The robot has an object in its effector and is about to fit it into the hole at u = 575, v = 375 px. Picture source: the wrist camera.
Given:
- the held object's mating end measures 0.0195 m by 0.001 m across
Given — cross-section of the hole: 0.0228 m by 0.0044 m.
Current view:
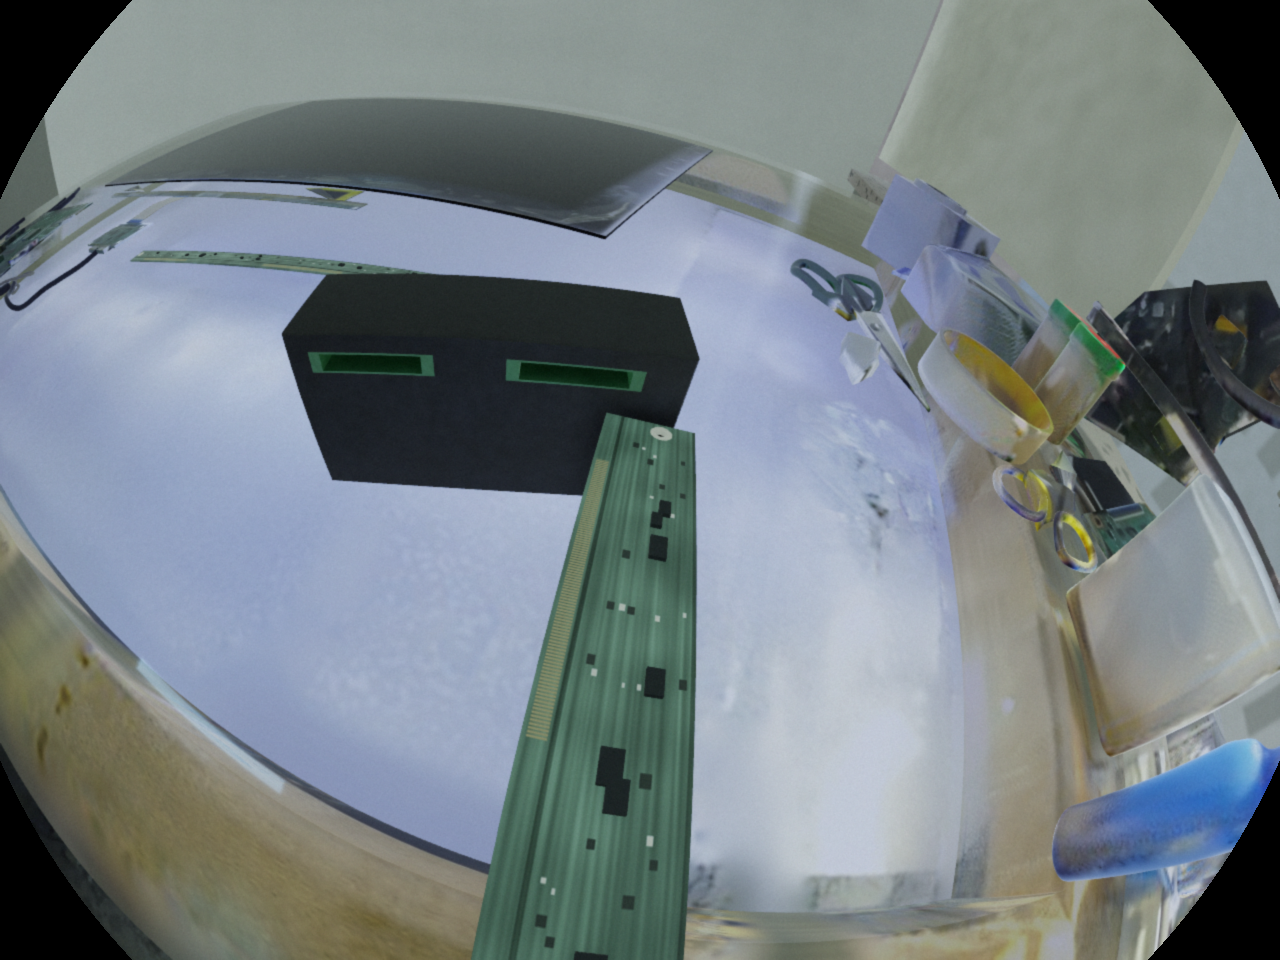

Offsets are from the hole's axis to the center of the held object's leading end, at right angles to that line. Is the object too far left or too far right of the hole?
right
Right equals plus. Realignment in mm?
-14.5 mm
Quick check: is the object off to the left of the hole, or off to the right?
It's off to the right.
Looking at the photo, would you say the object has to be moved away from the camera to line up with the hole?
No
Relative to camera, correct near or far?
Near
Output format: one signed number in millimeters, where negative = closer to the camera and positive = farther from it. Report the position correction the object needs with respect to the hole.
-12.3
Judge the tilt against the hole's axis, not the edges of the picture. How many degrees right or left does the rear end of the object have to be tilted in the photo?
9.7° right.
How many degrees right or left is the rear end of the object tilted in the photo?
9.7° left.
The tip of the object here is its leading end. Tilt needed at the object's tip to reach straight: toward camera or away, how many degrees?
Toward, 15.0°
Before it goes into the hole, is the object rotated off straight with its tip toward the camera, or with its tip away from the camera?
It's rotated with its tip away from the camera.
